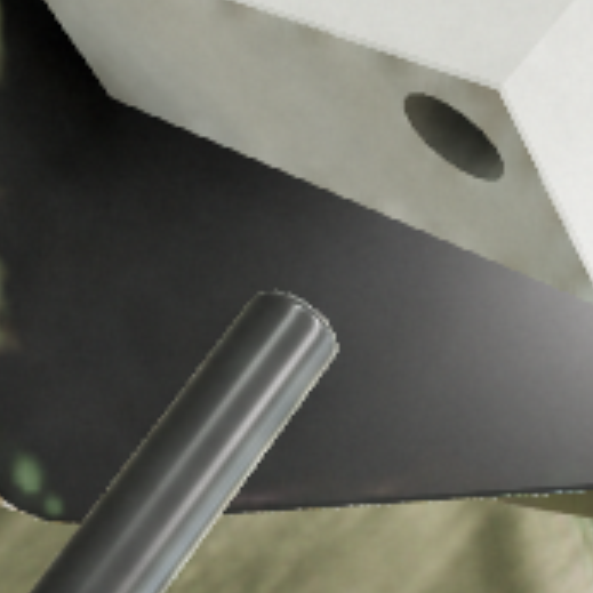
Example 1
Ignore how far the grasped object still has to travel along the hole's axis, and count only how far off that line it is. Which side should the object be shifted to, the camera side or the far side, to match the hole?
The far side, 6.2 mm.

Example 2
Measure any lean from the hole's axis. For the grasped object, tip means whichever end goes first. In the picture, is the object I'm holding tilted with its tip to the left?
Yes

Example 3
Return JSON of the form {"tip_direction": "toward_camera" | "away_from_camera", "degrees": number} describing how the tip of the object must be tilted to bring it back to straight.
{"tip_direction": "toward_camera", "degrees": 7.6}

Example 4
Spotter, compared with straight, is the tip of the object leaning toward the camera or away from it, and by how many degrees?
Away from the camera, 7.6°
